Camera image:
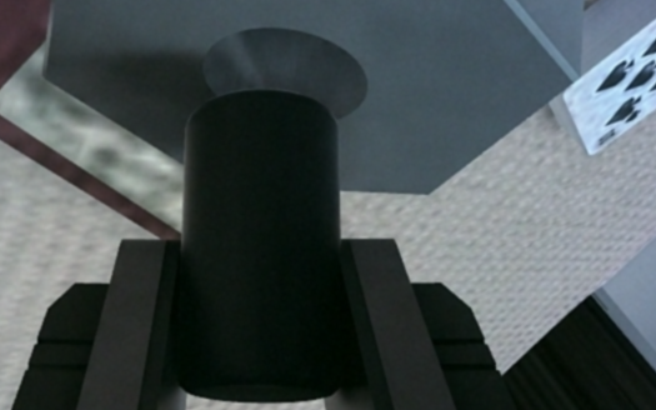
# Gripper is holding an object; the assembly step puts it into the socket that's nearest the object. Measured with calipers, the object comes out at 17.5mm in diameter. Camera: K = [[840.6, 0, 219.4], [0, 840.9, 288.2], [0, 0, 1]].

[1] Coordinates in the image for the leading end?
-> (261, 120)

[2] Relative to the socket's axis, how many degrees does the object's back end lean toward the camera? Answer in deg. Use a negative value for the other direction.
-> -4

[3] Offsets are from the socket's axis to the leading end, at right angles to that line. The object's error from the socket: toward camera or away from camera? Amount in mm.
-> Away from camera, 5 mm.

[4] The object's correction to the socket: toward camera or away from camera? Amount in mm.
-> Toward camera, 5 mm.

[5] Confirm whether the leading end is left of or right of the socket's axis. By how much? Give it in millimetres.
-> left, 2 mm

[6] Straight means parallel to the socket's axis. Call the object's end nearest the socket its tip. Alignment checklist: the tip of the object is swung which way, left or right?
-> left

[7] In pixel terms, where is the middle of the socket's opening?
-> (284, 80)

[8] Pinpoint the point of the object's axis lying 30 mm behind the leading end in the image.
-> (259, 379)

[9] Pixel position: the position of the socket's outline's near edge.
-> (294, 29)

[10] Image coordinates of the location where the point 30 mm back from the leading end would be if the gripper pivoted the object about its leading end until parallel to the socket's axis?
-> (214, 370)

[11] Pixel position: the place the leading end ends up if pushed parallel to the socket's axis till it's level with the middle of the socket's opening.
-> (265, 102)

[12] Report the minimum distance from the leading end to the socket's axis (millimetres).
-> 5 mm
